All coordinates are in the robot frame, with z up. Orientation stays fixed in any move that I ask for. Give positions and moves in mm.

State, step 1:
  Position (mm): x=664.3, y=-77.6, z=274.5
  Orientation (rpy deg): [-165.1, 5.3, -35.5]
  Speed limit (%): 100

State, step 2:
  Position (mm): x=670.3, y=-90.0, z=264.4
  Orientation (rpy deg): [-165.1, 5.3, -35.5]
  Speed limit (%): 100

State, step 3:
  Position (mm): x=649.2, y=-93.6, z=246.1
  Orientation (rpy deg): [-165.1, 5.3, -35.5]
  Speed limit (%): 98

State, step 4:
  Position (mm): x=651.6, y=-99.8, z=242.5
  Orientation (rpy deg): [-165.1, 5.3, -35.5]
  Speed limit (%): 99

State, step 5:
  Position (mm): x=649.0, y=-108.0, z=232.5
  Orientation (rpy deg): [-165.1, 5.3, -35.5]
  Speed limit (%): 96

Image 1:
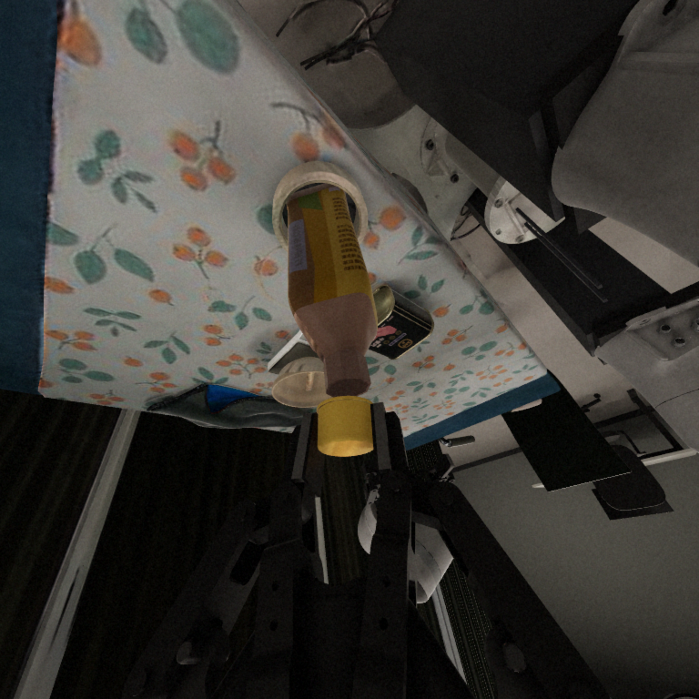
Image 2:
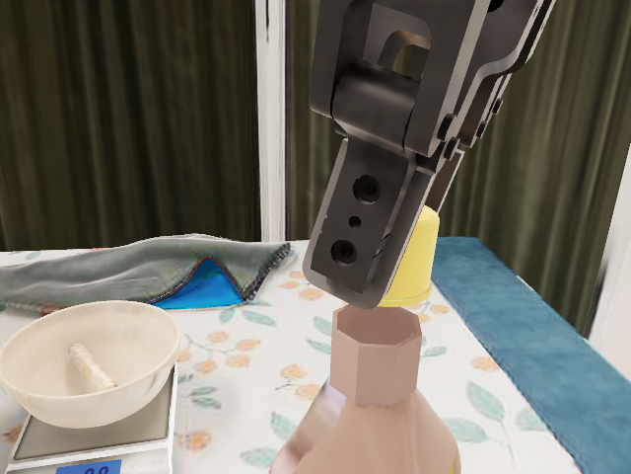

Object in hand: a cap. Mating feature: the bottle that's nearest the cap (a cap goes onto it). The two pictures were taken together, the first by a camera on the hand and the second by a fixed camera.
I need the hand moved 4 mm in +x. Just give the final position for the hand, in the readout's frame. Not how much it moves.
x=653.0, y=-108.0, z=232.5

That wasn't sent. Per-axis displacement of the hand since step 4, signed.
x=-2.6, y=-8.2, z=-10.0
